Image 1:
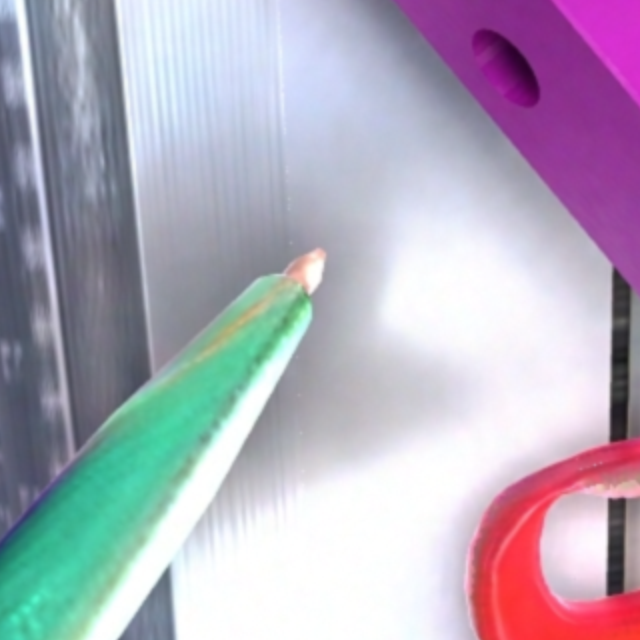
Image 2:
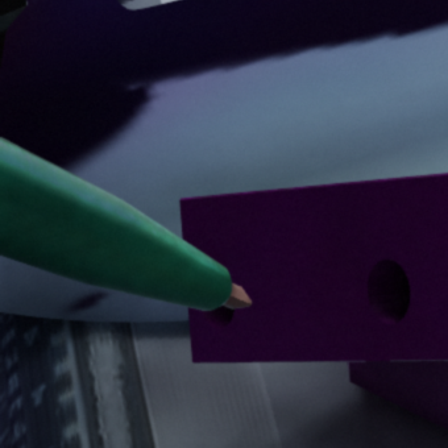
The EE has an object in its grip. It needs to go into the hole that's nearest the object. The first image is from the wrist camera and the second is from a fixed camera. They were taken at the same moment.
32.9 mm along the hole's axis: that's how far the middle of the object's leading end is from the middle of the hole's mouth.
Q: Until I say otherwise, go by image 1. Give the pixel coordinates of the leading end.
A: [321, 252]
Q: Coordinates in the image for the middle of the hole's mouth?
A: [505, 68]
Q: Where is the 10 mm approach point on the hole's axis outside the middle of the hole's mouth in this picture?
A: [445, 118]
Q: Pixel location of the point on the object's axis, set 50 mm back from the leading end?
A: [91, 548]
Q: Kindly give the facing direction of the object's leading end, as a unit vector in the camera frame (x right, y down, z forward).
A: [0.55, -0.70, 0.46]
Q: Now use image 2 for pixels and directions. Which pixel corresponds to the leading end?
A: [249, 303]
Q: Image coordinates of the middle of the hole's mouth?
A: [388, 291]
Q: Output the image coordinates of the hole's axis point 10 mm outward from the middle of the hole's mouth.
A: [345, 296]
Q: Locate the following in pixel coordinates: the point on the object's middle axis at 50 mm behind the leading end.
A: [34, 212]
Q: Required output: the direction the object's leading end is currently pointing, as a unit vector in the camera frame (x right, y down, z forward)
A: [0.60, 0.30, 0.74]
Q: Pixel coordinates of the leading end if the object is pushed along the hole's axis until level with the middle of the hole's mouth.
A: [398, 287]
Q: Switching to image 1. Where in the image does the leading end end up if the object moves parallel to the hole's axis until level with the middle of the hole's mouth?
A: [521, 84]
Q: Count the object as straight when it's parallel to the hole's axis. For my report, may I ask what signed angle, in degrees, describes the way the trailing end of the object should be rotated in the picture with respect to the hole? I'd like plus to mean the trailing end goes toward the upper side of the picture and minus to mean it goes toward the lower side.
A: +10°
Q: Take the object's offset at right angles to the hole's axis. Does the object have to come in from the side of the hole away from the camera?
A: No
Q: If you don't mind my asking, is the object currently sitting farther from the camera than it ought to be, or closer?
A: closer
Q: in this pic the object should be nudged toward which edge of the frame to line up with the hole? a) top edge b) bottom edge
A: a
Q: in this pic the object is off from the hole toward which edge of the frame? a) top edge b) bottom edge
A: b
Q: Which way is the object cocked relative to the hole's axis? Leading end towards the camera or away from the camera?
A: Away
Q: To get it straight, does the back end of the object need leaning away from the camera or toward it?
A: Away from the camera
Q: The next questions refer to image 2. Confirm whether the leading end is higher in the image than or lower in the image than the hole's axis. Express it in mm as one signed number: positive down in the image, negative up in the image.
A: -0.6
